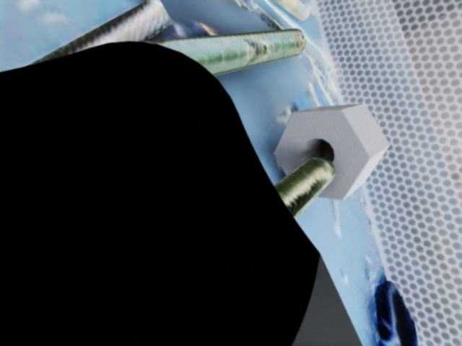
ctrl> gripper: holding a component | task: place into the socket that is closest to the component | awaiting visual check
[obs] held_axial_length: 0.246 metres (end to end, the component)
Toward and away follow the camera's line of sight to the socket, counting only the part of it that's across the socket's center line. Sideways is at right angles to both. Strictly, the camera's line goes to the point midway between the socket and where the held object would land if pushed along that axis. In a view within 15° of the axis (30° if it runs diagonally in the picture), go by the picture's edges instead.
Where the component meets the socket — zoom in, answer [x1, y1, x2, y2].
[280, 110, 390, 220]
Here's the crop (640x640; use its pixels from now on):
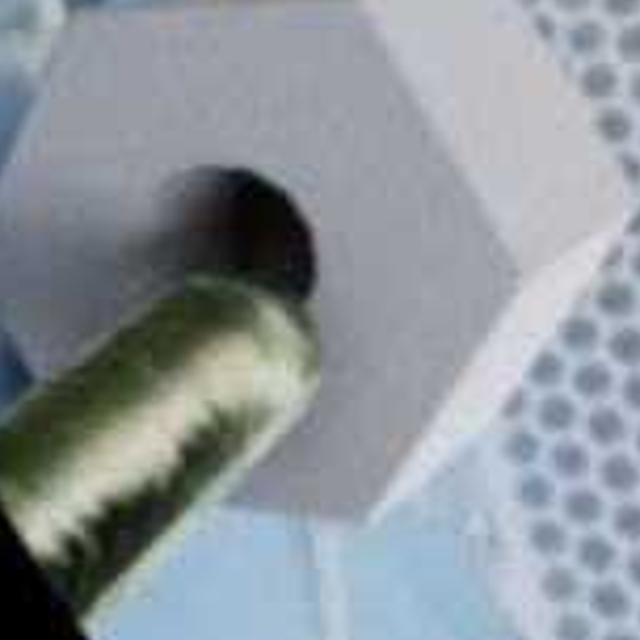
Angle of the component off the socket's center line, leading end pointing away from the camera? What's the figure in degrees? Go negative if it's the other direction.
1
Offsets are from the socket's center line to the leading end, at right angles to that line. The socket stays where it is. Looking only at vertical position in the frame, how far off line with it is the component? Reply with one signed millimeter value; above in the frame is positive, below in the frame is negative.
-11.4 mm
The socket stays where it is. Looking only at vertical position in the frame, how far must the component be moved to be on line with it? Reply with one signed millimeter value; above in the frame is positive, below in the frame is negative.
+11.4 mm
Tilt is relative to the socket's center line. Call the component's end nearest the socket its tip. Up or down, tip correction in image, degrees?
Down 6°
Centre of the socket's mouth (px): (214, 263)
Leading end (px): (227, 352)
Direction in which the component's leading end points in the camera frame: [0.58, -0.33, 0.75]
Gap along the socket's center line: 2.5 mm
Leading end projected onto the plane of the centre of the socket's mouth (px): (235, 348)
